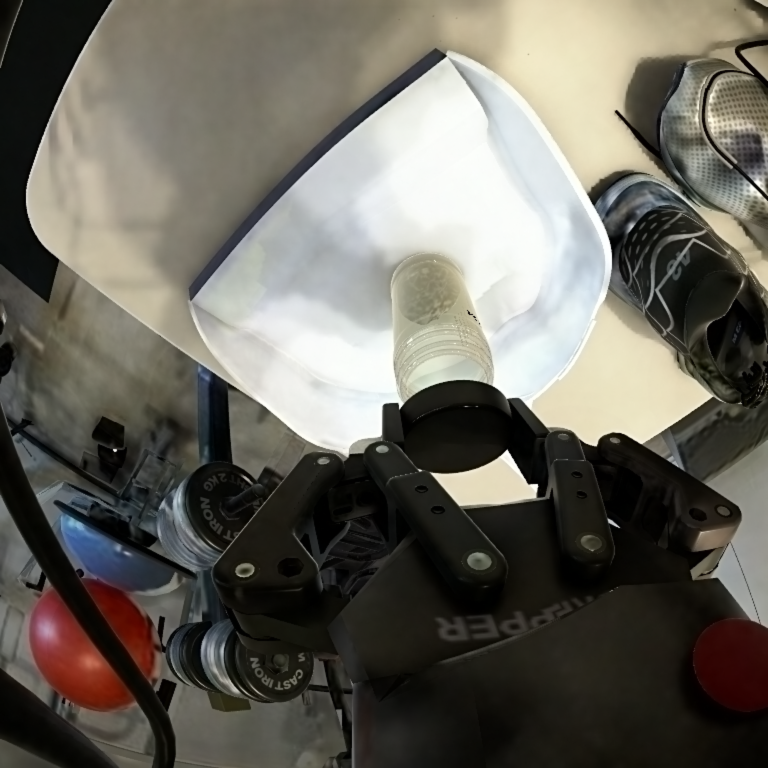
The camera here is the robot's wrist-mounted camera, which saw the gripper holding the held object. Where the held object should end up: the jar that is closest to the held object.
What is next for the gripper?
Swing the held object's rear end 5° toward the camera, pivoting on its leading end. Move the held object 0.61 cm toward the camera. Then push it straight on.
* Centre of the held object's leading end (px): [453, 419]
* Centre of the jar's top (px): [447, 388]
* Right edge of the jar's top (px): [494, 380]
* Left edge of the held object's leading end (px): [397, 429]
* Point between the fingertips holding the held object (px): [451, 418]
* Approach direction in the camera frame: [0.00, -0.66, 0.75]
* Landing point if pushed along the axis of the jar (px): [449, 398]
